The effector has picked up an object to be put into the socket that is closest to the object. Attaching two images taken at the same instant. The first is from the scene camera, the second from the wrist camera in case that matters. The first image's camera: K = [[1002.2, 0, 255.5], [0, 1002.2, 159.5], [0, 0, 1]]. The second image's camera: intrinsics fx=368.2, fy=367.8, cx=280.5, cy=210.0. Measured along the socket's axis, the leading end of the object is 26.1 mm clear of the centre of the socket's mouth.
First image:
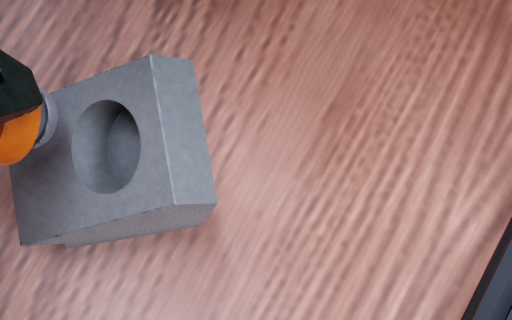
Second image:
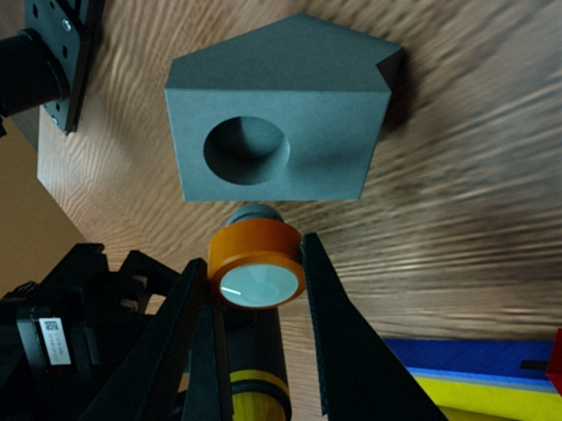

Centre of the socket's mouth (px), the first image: (105, 147)
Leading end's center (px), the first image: (39, 117)
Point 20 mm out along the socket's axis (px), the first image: (63, 145)
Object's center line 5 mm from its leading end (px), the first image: (27, 116)
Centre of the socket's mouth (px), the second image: (246, 153)
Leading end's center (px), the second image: (255, 220)
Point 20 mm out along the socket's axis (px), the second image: (247, 188)
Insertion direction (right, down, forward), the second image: [-0.08, -0.71, 0.69]
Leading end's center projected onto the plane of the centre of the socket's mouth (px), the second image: (253, 173)
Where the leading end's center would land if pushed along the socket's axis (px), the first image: (95, 121)
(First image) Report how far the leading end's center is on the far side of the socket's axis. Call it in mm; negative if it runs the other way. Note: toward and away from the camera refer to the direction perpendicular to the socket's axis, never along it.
+5.4
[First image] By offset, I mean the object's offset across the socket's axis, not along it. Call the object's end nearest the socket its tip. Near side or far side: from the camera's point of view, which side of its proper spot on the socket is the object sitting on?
Far side
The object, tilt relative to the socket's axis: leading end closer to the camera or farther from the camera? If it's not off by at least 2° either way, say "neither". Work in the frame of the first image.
neither
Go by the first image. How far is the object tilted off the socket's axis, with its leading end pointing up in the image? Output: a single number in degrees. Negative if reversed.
0
